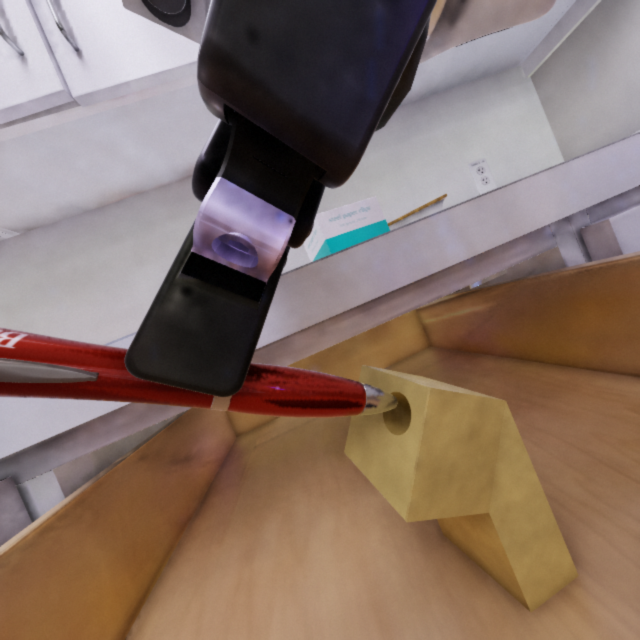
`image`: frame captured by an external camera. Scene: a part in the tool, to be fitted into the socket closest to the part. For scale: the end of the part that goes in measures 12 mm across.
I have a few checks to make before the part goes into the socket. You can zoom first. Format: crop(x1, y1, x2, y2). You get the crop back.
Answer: crop(300, 310, 470, 480)
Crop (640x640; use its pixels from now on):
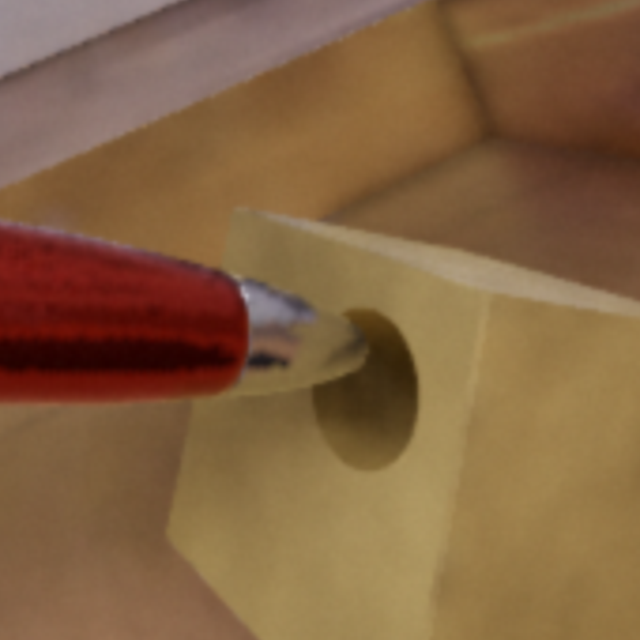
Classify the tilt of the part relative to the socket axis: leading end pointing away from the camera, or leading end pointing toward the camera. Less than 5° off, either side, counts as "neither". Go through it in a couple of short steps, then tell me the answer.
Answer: If it were straight, the part would be seen about 48° from end-on
It's seen about 47° from end-on
Its back end leans 48 - 47 = 1° toward the camera, so its leading end points away from the camera
Answer: neither
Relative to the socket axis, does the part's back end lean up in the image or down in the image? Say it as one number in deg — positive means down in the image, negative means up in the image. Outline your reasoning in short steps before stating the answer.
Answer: Leading end at [354, 346]
30 mm back along its center line: [52, 316]
If it were straight, that would be at [51, 307]
The difference has a component of 8.9 px down in the image
At about 13.62 px/mm, that's 8.9 / 13.62 = 0.7 mm
Its back end leans asin(0.7 / 30) = 1° that way, so its leading end points up in the image
Answer: 1
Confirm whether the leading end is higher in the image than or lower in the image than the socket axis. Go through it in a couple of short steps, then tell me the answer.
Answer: Leading end at [354, 346], socket at [361, 387]
Gap along the axis ≈ 1.2 mm
Pushed straight in, it lands at [365, 348]
Its miss has a component of 39.3 px up in the image
Scale that way ≈ 11.78 px/mm
Offset = 39.3 / 11.78 = 3.3 mm
Answer: Higher
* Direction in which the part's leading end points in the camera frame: [0.90, 0.22, 0.39]
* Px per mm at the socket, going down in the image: 11.9
